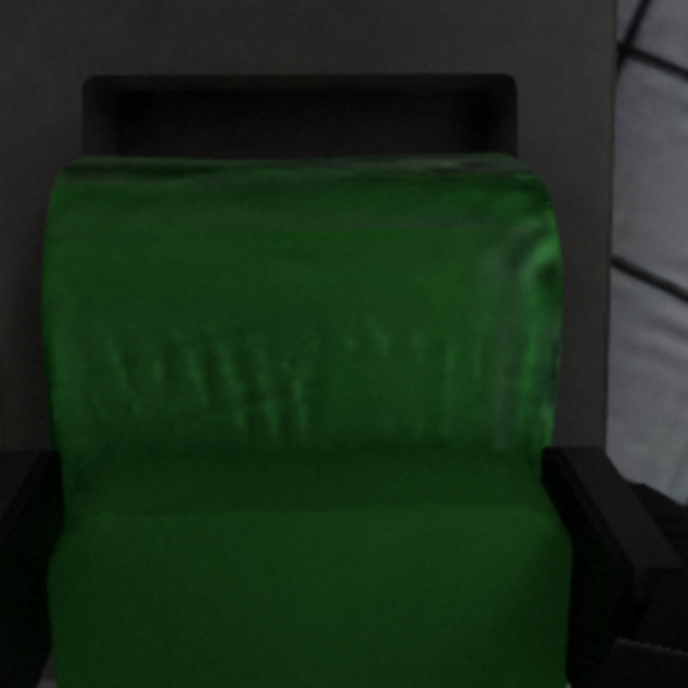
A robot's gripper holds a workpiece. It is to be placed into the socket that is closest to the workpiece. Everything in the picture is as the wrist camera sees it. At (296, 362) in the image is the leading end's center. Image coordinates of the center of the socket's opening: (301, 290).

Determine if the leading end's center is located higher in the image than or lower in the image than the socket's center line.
lower
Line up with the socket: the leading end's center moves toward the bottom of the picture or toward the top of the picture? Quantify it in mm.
up, 10.4 mm
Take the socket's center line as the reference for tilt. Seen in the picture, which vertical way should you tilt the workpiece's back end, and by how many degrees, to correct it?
Up, 7°
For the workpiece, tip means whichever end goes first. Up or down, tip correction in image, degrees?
Down 7°
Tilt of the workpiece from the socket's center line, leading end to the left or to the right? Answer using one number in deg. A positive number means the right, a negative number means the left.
-1
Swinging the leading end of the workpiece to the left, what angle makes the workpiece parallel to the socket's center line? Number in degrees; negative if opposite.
-1
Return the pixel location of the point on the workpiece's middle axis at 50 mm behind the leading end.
(298, 482)
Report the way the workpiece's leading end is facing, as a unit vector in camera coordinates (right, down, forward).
[-0.03, -0.27, 0.96]
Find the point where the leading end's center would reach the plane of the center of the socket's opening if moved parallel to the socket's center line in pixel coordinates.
(296, 356)
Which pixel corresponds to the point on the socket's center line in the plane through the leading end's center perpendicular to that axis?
(300, 294)
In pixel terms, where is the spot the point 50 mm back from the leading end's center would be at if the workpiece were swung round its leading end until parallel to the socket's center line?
(289, 429)
